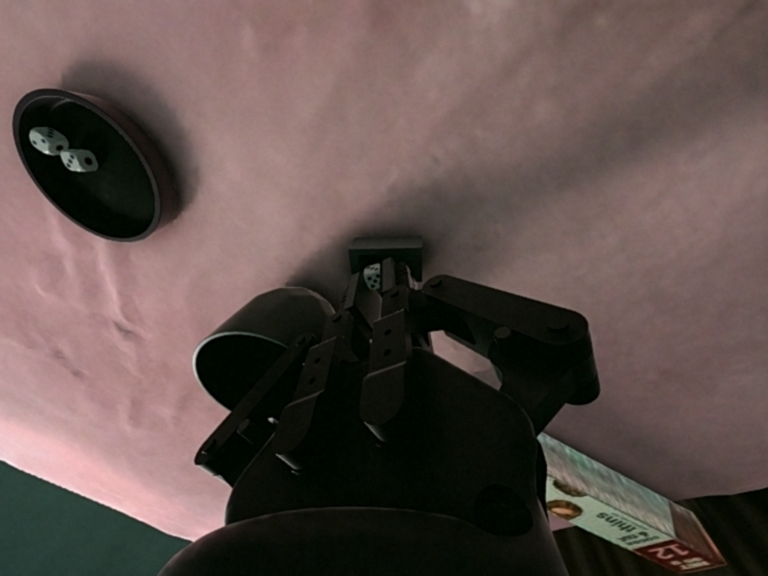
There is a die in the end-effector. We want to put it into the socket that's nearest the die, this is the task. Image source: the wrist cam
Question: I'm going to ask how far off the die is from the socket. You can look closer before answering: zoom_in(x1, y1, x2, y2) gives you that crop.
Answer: zoom_in(320, 200, 420, 300)
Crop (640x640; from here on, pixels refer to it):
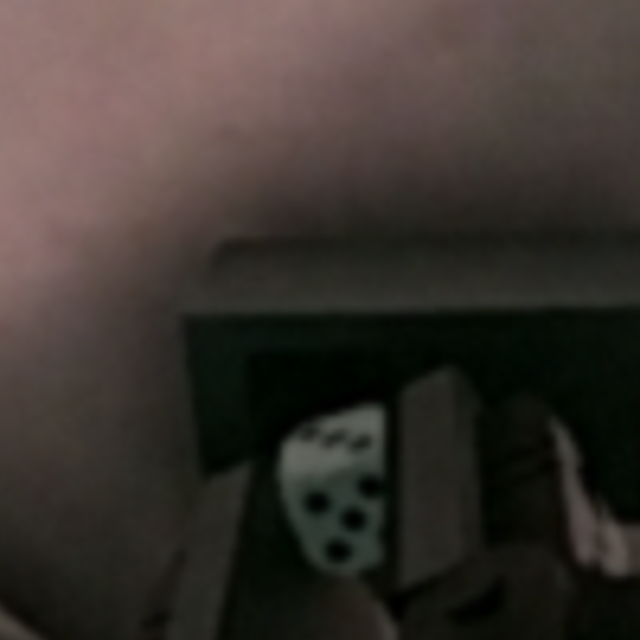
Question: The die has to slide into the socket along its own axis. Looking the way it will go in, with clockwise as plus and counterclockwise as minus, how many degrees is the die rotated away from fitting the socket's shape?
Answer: -15°
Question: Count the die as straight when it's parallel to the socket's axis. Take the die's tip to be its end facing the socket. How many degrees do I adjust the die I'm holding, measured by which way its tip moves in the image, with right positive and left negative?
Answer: 6°
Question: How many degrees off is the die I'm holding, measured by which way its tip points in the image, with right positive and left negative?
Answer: -6°
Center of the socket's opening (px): (323, 418)
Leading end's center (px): (357, 460)
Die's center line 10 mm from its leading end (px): (354, 515)
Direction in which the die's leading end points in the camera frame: [0.01, -0.52, 0.85]
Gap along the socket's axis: 3.9 mm
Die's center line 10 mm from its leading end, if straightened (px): (341, 513)
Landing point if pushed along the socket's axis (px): (363, 441)
